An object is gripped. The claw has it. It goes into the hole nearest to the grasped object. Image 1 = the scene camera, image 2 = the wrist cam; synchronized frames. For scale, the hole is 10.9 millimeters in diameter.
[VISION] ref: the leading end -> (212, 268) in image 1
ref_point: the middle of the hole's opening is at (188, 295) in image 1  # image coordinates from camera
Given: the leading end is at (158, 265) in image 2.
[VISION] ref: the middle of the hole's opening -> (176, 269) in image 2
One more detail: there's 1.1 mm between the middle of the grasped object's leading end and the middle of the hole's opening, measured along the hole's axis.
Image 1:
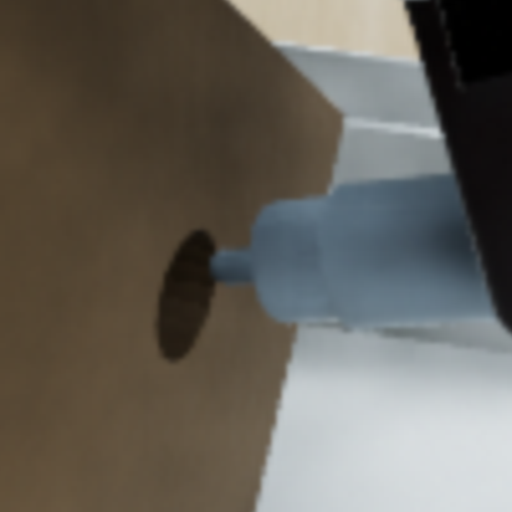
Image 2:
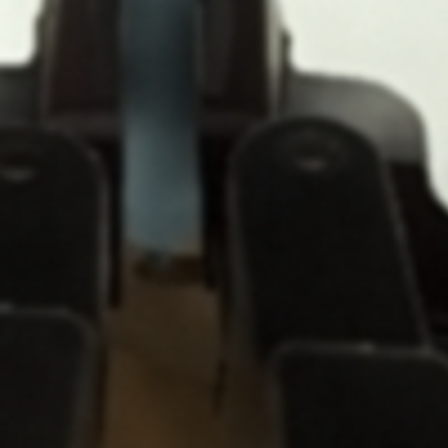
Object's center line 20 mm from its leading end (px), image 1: (440, 250)
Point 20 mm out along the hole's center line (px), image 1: (426, 352)
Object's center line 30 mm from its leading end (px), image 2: (163, 56)
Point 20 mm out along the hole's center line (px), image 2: (177, 110)
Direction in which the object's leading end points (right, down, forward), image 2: [-0.04, 0.80, 0.60]
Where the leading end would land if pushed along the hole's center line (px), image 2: (158, 273)
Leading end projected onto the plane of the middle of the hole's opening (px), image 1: (198, 265)
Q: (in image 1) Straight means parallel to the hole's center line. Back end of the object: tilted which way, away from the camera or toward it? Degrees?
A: Toward the camera, 15°
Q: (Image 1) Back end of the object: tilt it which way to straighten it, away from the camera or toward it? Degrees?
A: Away from the camera, 15°
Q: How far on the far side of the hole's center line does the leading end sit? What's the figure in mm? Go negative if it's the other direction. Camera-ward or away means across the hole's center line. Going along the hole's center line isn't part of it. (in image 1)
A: 0.7
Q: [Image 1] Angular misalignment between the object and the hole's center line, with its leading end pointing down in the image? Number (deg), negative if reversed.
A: 15
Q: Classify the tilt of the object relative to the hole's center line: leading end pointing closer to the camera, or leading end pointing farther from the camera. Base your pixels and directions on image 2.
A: Farther
